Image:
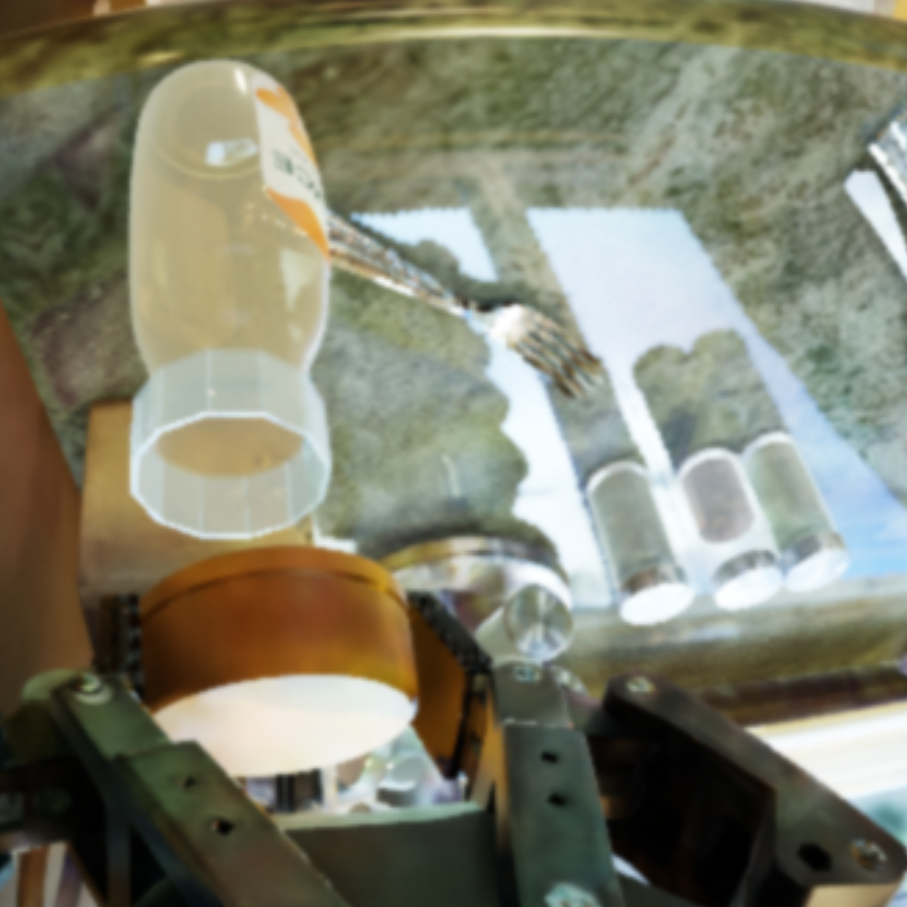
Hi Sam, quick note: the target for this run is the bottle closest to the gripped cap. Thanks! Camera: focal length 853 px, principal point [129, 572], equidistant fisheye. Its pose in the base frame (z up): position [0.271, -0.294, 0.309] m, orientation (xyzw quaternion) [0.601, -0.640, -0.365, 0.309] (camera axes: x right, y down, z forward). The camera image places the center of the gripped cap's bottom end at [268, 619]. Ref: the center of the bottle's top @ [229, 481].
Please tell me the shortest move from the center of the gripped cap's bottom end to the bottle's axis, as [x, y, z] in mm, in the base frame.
[-11.3, 6.5, 0.0]
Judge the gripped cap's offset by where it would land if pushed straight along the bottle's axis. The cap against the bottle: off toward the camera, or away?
toward the camera
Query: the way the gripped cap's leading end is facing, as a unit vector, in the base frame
[0.00, 0.05, -1.00]
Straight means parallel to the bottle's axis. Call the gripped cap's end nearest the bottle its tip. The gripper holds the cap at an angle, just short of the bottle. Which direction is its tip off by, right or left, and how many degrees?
Left, 3.0 degrees
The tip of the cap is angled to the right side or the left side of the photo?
It is angled to the left side.
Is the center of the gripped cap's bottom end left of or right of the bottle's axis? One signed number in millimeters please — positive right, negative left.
7.0
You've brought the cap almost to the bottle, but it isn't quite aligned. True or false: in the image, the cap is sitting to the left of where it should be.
False
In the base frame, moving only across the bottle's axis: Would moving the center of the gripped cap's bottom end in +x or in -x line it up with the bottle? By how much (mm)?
-x, 11.3 mm
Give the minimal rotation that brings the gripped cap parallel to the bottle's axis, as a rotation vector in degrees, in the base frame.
[-3, 0, 0]
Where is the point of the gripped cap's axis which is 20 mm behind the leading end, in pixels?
[277, 714]
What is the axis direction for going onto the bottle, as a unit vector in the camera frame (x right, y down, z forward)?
[0.04, -0.84, 0.54]
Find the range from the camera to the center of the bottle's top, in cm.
20.1 cm
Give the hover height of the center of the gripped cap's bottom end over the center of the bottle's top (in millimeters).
43.8 mm
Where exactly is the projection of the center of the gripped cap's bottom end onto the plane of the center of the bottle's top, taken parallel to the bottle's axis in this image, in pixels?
[258, 449]
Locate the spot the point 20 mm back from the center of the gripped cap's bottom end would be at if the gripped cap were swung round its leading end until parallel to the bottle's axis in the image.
[272, 714]
